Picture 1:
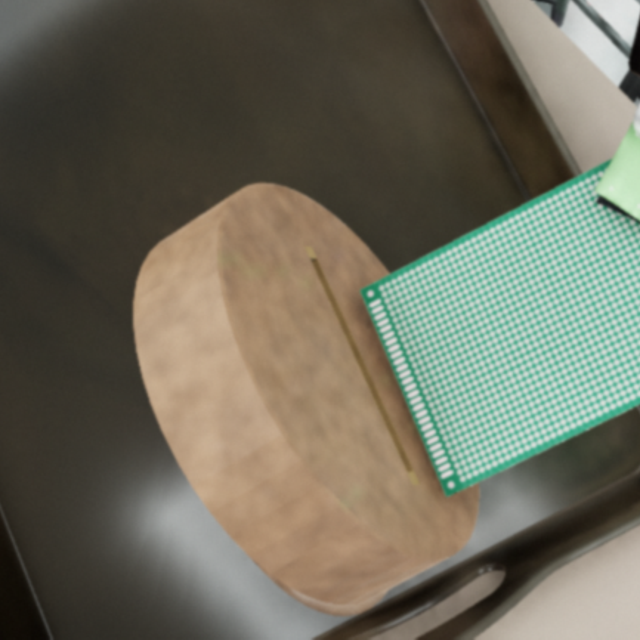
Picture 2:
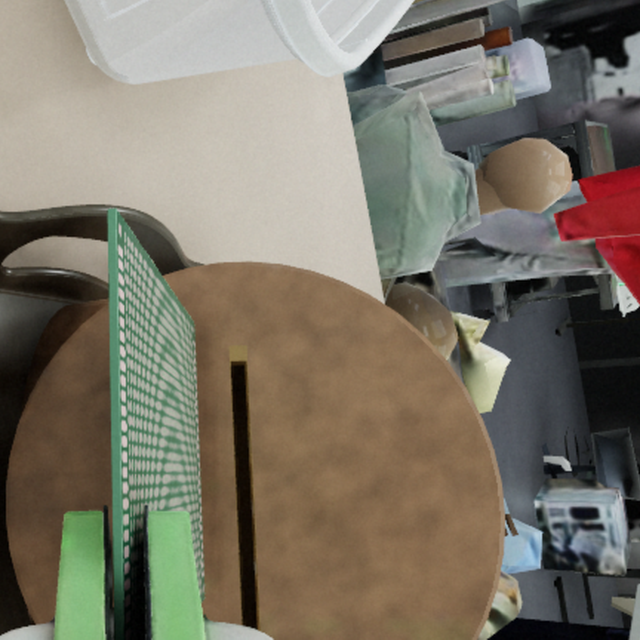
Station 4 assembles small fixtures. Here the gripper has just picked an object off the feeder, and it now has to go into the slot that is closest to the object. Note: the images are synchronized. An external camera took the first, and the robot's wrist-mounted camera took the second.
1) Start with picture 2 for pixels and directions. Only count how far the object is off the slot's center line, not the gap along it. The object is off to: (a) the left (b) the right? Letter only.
a
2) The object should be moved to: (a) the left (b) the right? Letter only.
b
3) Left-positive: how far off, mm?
13.7 mm
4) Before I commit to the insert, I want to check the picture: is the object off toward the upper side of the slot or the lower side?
It's off toward the upper side in the picture.
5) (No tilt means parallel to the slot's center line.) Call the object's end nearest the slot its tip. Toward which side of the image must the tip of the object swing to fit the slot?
Left
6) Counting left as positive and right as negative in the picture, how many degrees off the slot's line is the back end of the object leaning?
5.4°
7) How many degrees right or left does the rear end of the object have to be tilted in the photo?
5.4° right.
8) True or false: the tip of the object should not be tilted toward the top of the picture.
False
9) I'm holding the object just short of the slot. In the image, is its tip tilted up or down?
Down
